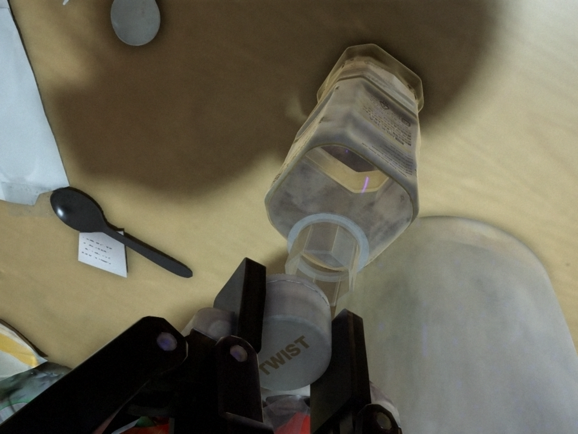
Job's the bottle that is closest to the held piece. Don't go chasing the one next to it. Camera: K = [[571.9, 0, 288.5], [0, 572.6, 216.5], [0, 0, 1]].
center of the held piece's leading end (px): (282, 313)
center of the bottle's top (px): (318, 278)
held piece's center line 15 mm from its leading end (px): (283, 342)
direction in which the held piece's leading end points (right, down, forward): [-0.02, -0.46, 0.89]
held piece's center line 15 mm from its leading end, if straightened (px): (272, 344)
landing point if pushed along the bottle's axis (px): (295, 274)
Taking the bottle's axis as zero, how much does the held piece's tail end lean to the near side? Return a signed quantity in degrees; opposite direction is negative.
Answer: 6
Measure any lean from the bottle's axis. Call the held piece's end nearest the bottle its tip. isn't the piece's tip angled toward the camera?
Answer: no
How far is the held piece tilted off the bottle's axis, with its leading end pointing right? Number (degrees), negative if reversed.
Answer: -12
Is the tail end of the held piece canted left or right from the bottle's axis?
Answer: right
